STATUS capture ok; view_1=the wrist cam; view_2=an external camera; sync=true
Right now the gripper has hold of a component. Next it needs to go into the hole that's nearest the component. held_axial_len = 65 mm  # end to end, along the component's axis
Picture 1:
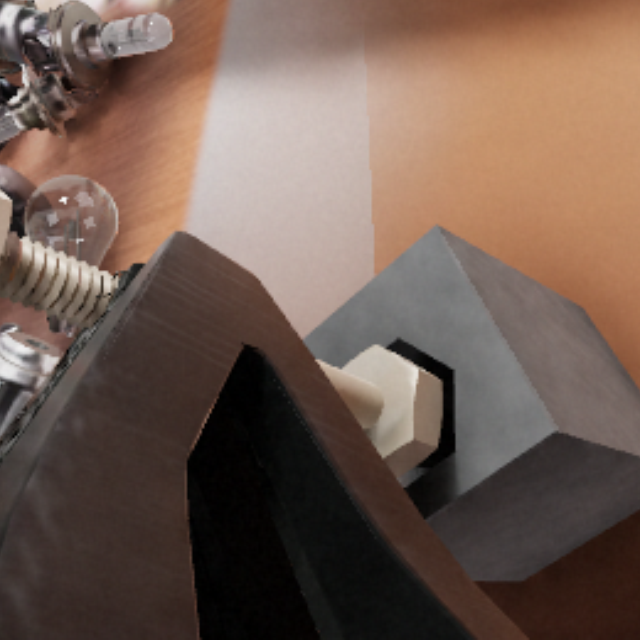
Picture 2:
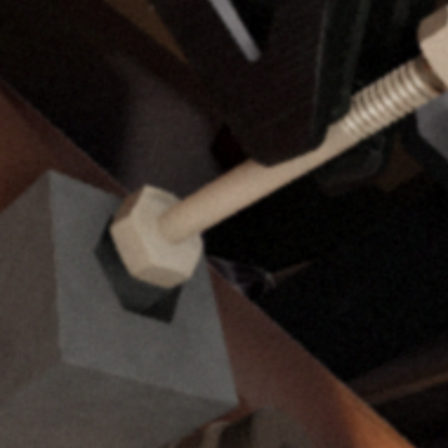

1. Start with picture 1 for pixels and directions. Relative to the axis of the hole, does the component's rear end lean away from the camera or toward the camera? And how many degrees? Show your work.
If it were straight, the component would be seen about 36° from end-on
It's seen about 41° from end-on
Its rear end leans 41 - 36 = 5° away from the camera, so its leading end points toward the camera
Final answer: away, 5°
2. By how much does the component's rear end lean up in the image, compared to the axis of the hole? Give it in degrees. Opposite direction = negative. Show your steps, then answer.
Leading end at [396, 418]
50 mm back along its center line: [67, 288]
If it were straight, that would be at [72, 337]
The difference has a component of 46.7 px up in the image
At about 11.1 px/mm, that's 46.7 / 11.1 = 4.2 mm
Its rear end leans asin(4.2 / 50) = 5° that way, so its leading end points down in the image
Final answer: 5
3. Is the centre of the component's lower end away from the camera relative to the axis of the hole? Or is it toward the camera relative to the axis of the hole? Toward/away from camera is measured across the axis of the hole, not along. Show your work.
Picture 1: leading end at [396, 418], hole at [397, 412]
Picture 2: leading end at [145, 243], hole at [139, 268]
Let g be the gap along the axis, d the offset away from picture 1's camera, and s the offset downward in picture 1
s ≈ 0.8 mm
In picture 1 it looks -0.1 mm out along the axis: 0.59 g + 0.81 d = -0.1
In picture 2 it looks 3.2 mm out along the axis: 0.79 g + 0.06 d + 0.61 s = 3.2
Solving: g = 3.6 mm, d = -2.8 mm
Final answer: toward
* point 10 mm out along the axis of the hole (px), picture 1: [352, 401]
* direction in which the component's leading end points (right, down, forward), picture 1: [0.68, 0.37, 0.63]
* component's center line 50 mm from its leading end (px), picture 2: [386, 100]
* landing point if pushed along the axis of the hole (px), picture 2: [131, 253]
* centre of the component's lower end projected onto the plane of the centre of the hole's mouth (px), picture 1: [412, 422]
